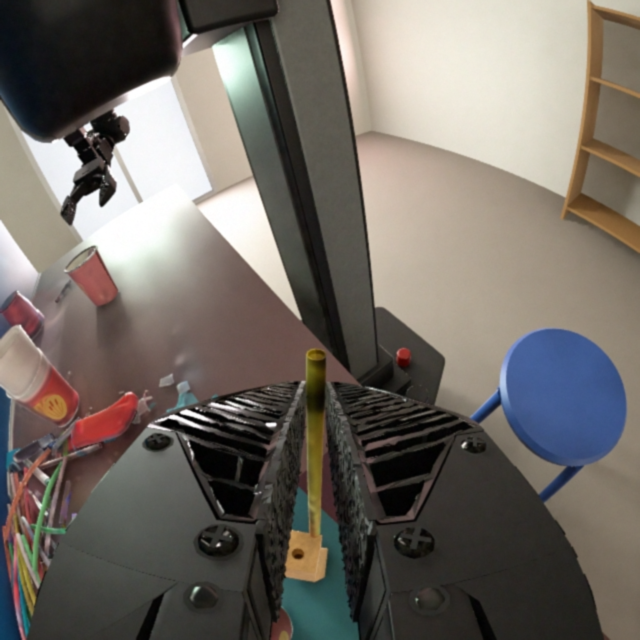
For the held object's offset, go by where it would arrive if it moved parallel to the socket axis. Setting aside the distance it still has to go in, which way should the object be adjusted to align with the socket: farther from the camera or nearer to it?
Nearer
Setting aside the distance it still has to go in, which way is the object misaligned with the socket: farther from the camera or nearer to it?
Farther
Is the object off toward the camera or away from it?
away
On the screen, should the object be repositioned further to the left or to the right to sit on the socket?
It should be repositioned further to the left.
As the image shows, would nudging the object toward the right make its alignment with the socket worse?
Yes
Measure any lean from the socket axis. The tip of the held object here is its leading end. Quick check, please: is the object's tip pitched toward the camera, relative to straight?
Yes
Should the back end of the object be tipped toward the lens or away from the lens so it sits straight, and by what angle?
Toward the lens, 5°
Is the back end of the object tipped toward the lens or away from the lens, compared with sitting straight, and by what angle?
Away from the lens, 5°
